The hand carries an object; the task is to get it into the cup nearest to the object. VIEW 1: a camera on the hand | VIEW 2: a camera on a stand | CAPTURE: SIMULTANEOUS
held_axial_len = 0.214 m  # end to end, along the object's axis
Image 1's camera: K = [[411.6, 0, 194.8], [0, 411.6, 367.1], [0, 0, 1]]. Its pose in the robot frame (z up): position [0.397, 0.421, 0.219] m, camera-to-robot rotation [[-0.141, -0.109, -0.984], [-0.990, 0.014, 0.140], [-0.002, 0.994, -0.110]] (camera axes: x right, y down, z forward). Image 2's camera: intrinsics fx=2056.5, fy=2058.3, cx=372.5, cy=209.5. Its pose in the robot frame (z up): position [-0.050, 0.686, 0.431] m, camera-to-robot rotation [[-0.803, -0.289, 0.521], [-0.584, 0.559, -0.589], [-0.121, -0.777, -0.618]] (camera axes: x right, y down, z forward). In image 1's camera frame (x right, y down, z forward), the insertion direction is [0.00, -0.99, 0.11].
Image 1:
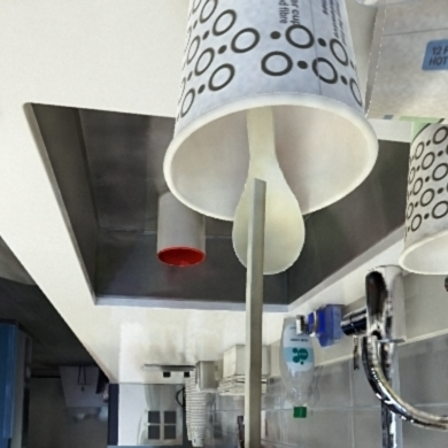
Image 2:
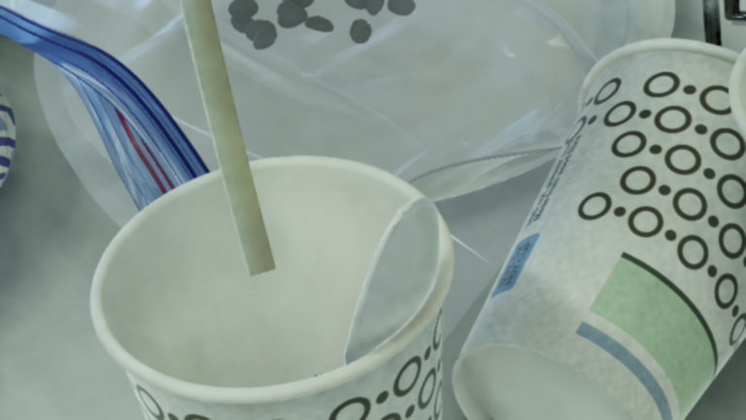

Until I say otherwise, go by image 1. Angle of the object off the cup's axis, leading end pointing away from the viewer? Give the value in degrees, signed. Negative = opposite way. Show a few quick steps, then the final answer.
If it were straight, the object would be seen about 60° from end-on
It's seen about 60° from end-on
Its rear end leans 60 - 60 = 0°
So: 0
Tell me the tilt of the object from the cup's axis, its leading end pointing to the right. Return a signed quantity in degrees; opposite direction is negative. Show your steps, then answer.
Leading end at [258, 181]
50 mm back along its center line: [257, 293]
If it were straight, that would be at [260, 292]
The difference has a component of 2.2 px to the left
At about 2.39 px/mm, that's 2.2 / 2.39 = 0.9 mm
Its rear end leans asin(0.9 / 50) = 1° that way, so its leading end points to the right
So: +1
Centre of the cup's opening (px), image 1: [265, 175]
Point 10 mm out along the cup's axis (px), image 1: [266, 197]
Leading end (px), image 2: [261, 268]
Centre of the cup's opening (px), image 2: [269, 267]
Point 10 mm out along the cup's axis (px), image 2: [263, 235]
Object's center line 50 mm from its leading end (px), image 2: [226, 102]
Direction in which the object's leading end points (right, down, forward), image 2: [0.12, 0.76, 0.63]
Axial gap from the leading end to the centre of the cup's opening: 2.3 mm
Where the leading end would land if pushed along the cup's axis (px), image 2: [262, 275]
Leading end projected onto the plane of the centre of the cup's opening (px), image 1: [258, 176]
